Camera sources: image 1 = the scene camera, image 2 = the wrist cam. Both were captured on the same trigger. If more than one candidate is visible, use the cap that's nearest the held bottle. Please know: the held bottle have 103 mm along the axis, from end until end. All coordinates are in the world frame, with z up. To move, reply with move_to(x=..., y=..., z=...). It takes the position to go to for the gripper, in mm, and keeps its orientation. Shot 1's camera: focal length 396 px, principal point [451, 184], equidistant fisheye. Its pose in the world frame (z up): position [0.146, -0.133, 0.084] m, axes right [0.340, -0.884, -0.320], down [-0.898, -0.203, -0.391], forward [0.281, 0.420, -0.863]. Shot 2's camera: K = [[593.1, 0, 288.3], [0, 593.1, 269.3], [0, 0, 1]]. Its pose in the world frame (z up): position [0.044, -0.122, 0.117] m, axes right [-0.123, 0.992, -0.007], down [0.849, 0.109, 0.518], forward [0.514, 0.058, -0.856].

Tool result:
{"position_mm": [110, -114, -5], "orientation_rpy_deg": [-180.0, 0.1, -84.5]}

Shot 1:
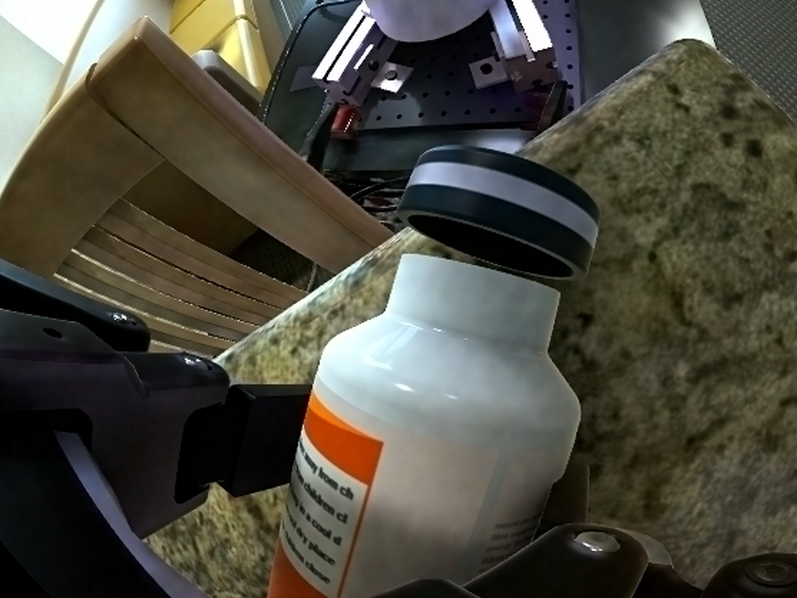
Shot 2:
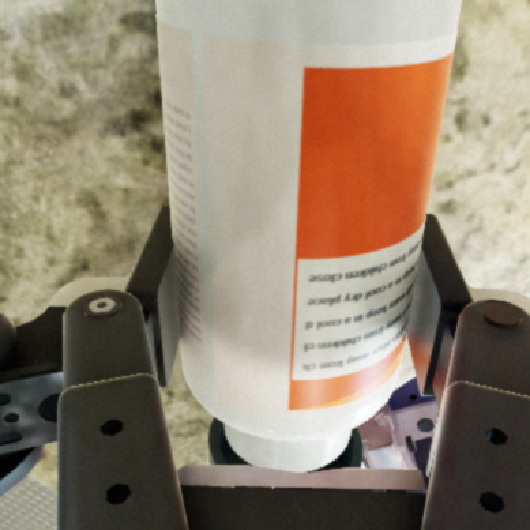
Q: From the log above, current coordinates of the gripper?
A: [110, -114, -5]
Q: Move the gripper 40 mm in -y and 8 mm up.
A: move_to(x=110, y=-154, z=3)
